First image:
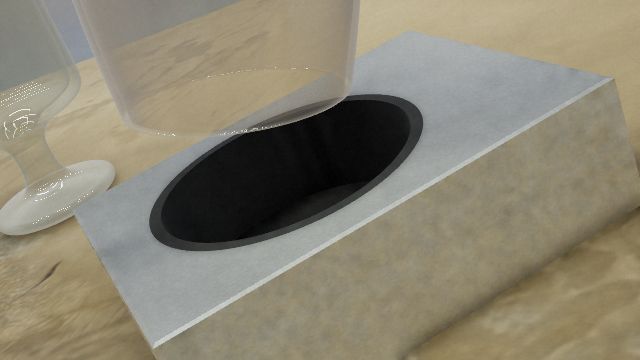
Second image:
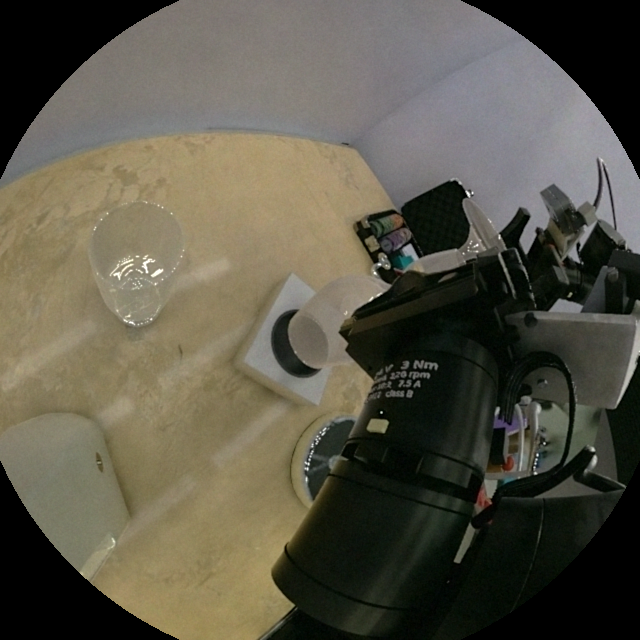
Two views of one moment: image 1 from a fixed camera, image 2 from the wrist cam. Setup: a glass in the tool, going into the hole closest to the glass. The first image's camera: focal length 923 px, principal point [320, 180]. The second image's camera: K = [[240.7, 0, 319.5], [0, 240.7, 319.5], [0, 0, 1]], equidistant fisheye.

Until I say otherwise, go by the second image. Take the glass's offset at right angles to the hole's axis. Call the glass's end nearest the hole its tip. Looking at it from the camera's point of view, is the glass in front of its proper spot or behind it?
front

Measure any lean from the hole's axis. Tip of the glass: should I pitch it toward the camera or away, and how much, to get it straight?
Away, 12°

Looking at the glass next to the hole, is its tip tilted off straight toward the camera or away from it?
Its tip is tilted off toward the camera.

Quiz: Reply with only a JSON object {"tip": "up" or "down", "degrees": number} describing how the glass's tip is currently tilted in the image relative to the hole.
{"tip": "down", "degrees": 9}
